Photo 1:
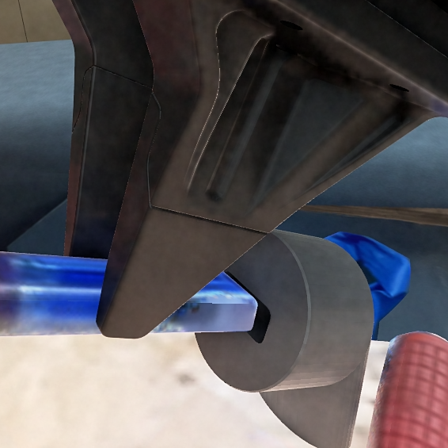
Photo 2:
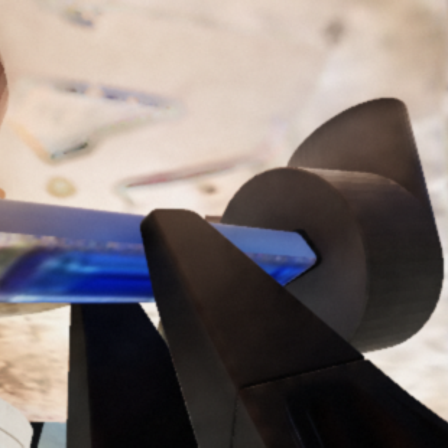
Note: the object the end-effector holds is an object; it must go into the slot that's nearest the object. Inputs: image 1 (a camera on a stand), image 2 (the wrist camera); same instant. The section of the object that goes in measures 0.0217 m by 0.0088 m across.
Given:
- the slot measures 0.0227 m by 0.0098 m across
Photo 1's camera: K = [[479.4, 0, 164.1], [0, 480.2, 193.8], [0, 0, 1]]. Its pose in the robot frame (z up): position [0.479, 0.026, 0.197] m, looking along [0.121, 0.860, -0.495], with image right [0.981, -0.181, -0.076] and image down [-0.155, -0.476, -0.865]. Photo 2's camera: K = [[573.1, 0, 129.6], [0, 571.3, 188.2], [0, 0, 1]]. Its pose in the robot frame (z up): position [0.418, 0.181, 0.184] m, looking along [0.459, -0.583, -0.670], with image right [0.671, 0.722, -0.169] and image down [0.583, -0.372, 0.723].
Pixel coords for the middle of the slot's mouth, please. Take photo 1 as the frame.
x=242, y=305
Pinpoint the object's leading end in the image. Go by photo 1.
x=236, y=297
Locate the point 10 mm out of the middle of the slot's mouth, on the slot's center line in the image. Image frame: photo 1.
x=215, y=303
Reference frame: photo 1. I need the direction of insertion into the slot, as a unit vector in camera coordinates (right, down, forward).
[0.80, 0.17, 0.57]
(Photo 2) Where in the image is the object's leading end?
x=279, y=268
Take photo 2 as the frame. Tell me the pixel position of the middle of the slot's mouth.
x=279, y=264
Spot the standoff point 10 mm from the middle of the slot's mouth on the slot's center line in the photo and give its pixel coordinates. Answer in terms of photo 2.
x=248, y=266
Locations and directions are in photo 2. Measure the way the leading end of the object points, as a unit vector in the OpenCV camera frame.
[0.82, 0.12, 0.56]
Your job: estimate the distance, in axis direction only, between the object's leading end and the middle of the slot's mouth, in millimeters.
2.1 mm
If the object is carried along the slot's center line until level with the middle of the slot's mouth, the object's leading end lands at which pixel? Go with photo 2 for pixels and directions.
x=286, y=268
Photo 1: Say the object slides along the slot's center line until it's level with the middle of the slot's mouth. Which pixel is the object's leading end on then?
x=241, y=297
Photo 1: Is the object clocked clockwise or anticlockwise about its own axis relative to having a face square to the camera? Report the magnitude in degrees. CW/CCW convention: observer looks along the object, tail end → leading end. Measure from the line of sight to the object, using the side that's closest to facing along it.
clockwise, 29°
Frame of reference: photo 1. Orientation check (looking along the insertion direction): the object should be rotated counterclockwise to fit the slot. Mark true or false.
False
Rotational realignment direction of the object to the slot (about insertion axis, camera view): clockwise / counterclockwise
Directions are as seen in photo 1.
clockwise
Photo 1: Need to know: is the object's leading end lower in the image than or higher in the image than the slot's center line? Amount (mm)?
higher, 2.0 mm
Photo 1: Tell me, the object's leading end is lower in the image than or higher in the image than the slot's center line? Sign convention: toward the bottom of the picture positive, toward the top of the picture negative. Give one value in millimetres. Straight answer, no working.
-2.0
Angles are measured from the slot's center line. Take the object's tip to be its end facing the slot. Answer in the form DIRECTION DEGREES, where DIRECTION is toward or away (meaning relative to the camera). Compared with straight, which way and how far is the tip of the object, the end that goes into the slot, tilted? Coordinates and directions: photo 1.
toward 5
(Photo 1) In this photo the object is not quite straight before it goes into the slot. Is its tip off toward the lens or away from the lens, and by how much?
Toward the lens, 5°
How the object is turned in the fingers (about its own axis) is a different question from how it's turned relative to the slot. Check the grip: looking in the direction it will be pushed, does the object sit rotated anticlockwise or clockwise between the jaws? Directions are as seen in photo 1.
It sits rotated anticlockwise between the jaws.
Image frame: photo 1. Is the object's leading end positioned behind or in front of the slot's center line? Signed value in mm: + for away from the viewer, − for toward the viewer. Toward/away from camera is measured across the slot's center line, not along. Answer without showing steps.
0.2
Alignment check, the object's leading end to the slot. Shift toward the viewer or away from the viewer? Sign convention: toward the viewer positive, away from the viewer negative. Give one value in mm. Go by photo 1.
0.2
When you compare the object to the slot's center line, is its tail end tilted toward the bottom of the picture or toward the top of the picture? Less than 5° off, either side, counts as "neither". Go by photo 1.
neither
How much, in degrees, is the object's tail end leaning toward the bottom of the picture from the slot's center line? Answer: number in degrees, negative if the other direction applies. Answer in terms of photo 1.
1
